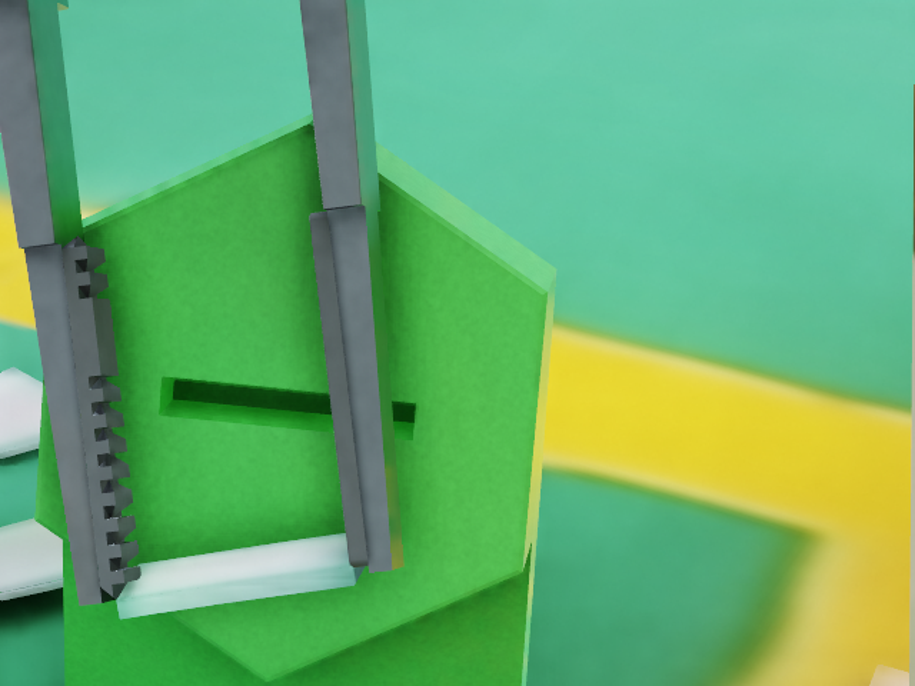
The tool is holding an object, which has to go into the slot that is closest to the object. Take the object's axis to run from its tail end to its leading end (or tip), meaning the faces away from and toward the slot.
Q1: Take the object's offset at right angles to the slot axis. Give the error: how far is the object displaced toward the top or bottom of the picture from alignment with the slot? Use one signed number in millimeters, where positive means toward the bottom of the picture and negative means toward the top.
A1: +21.1 mm

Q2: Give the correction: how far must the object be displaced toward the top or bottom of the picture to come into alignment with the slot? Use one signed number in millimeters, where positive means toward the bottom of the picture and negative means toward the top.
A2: -21.1 mm

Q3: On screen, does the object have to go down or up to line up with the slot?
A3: Up

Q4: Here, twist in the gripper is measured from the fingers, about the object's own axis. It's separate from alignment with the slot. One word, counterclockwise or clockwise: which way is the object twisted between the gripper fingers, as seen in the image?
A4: counterclockwise

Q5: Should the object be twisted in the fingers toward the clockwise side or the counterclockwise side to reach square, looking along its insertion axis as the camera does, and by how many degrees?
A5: the clockwise side, 2 degrees

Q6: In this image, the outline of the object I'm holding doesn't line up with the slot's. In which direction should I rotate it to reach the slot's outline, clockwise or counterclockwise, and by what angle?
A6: Clockwise, 14°.

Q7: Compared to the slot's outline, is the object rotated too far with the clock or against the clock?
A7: against

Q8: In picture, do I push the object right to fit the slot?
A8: Yes
